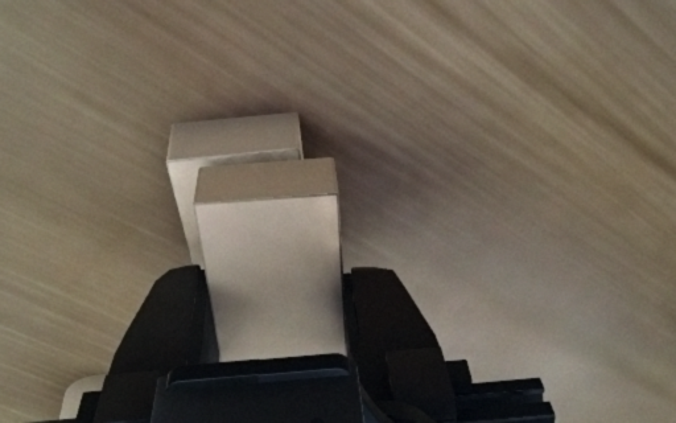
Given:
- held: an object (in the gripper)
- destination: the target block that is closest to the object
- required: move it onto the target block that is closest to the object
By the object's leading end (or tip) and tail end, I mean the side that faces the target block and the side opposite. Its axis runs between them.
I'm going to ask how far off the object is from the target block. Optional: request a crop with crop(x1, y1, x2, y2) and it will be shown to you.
crop(70, 23, 470, 423)
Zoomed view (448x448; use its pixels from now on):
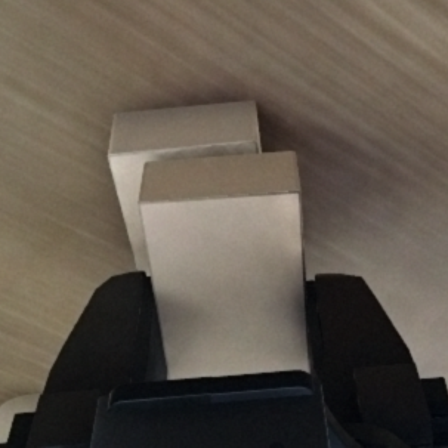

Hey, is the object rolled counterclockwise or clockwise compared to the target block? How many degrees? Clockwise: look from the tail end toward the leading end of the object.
1° clockwise

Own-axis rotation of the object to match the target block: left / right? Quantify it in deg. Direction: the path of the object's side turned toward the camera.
1° left

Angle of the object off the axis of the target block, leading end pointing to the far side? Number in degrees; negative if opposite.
8

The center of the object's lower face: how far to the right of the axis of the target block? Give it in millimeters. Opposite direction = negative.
6.5
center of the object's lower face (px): (233, 277)
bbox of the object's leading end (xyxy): [142, 149, 308, 384]
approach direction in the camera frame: [-0.07, -0.66, 0.75]
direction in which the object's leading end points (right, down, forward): [-0.07, -0.55, 0.83]
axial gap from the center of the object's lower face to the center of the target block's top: 6.5 mm
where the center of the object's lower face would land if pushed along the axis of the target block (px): (233, 255)
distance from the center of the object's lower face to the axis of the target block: 6.5 mm
